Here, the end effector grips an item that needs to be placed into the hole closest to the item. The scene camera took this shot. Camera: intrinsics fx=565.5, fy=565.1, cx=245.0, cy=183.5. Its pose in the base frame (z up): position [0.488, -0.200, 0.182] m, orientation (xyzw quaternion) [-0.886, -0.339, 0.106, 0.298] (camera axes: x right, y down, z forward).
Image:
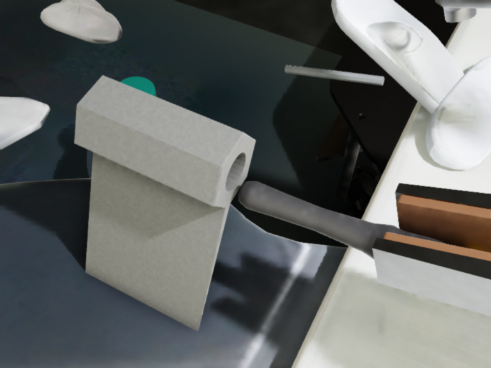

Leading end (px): (240, 190)
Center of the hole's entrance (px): (235, 172)
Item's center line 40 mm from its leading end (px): (360, 234)
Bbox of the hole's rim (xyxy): [225, 152, 245, 191]
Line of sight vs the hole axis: 73°
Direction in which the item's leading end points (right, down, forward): [-0.89, -0.32, 0.32]
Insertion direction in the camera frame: [-0.88, -0.38, 0.27]
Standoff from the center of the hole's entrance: 1.7 mm
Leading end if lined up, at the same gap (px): (240, 174)
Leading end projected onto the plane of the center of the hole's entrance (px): (236, 188)

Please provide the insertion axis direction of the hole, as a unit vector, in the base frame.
[-0.97, -0.24, 0.00]

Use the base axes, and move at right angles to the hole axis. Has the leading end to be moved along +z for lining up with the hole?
Yes

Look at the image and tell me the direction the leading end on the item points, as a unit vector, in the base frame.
[-0.96, -0.25, -0.08]

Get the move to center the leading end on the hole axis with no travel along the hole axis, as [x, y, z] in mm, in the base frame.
[0.0, -0.2, 8.9]

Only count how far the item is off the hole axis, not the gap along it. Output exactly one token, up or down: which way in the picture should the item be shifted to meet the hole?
up

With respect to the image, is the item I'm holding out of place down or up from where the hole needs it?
down

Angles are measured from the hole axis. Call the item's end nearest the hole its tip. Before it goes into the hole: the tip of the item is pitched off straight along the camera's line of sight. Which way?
Away from the lens

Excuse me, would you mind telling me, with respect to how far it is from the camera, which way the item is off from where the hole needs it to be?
Too far from the camera

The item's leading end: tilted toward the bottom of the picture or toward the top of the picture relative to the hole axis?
Down

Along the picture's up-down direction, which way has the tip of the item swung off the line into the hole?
Downward
